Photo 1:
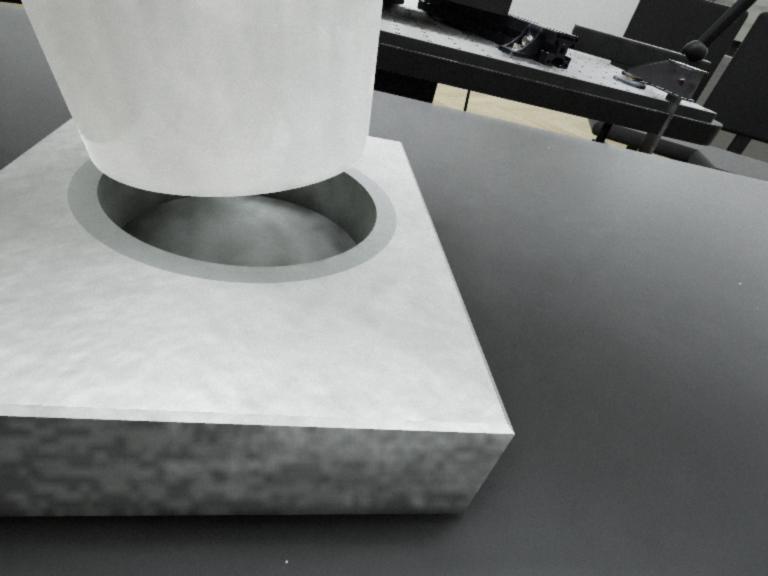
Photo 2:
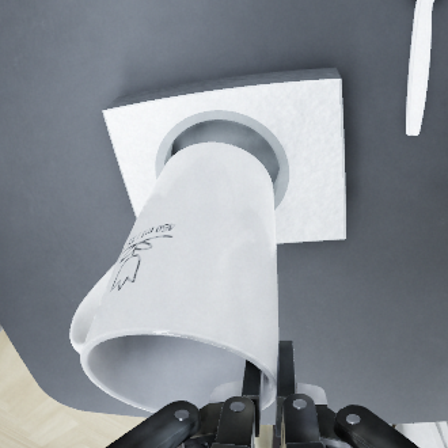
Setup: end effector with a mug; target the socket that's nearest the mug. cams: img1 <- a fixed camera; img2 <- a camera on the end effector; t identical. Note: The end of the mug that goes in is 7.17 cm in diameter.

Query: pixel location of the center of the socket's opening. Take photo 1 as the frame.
(249, 190)
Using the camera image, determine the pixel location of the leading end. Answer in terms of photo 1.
(238, 144)
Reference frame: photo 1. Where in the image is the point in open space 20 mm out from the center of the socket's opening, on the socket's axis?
(252, 119)
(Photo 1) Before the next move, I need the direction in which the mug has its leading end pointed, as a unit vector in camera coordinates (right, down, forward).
[-0.05, 0.81, 0.59]
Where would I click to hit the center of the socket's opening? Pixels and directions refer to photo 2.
(221, 174)
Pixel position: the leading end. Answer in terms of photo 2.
(216, 188)
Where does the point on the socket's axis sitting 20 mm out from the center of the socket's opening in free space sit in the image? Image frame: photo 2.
(216, 189)
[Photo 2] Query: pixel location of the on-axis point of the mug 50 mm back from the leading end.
(203, 248)
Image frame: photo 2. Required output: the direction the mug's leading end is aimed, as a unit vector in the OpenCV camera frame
[0.04, -0.78, 0.62]
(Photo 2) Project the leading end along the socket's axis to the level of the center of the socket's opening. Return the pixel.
(219, 179)
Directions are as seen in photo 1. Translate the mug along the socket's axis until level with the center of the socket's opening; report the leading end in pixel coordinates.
(237, 185)
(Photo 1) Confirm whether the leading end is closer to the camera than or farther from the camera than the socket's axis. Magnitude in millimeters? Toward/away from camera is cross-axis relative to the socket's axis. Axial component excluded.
Farther, 2.3 mm
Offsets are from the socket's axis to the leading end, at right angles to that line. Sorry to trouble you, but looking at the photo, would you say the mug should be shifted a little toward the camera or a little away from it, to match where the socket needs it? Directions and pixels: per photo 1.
toward
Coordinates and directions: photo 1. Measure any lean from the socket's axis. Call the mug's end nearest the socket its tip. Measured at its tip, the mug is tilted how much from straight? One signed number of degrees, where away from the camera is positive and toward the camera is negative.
-2.9°
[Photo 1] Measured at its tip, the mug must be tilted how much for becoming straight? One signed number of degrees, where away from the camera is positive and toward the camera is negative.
+2.9°
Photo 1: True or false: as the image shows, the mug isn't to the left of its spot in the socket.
False
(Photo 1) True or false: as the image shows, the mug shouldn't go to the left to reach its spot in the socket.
True
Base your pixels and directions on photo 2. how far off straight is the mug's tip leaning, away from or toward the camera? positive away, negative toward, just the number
-9.3°
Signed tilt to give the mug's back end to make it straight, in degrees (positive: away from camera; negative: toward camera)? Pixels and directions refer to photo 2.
-9.3°
